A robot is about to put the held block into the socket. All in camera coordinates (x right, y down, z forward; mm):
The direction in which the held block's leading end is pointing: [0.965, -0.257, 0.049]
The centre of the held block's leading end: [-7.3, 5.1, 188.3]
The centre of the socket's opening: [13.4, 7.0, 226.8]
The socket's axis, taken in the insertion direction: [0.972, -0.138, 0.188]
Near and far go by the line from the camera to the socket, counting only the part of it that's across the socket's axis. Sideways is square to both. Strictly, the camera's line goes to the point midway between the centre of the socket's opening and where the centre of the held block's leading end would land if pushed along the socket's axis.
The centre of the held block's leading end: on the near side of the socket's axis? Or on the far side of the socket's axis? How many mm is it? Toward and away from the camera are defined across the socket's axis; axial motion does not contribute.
near side, 34.1 mm
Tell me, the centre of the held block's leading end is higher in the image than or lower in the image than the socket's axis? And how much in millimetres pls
higher, 3.8 mm
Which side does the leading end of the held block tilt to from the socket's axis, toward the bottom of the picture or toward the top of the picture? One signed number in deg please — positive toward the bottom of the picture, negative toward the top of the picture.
-6.6
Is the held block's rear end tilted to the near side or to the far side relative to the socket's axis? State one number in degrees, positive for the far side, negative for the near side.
+8.2
